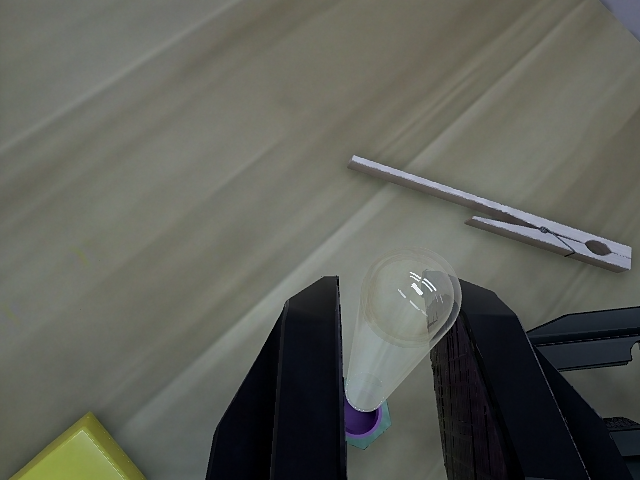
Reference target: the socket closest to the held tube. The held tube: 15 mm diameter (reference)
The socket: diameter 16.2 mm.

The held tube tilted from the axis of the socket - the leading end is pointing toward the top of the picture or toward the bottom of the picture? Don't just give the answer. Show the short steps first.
Leading end at [365, 391]
50 mm back along its center line: [372, 375]
If it were straight, that would be at [367, 385]
The difference has a component of 10.5 px toward the top of the picture
At about 3.57 px/mm, that's 10.5 / 3.57 = 2.9 mm
Its tail end leans asin(2.9 / 50) = 3° that way, so its leading end points toward the bottom of the picture
So: down
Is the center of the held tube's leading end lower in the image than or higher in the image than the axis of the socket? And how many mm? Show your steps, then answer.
Leading end at [365, 391], socket at [356, 411]
Gap along the axis ≈ 3.2 mm
Pushed straight in, it lands at [365, 391]
Its miss has a component of 20.5 px toward the top of the picture
Scale that way ≈ 2.77 px/mm
Offset = 20.5 / 2.77 = 7.4 mm
So: higher, 7.4 mm
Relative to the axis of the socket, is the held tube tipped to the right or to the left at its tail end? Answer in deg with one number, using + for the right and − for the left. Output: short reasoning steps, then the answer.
Leading end at [365, 391]
50 mm back along its center line: [372, 375]
If it were straight, that would be at [367, 385]
The difference has a component of 5.9 px to the right
At about 3.48 px/mm, that's 5.9 / 3.48 = 1.7 mm
Its tail end leans asin(1.7 / 50) = 2° that way, so its leading end points to the left
So: 2
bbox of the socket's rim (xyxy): [335, 389, 378, 434]
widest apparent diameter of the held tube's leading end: 42 px
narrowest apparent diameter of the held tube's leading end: 40 px
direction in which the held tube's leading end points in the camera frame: [0.03, 0.34, 0.94]
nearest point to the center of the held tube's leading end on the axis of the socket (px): [356, 411]
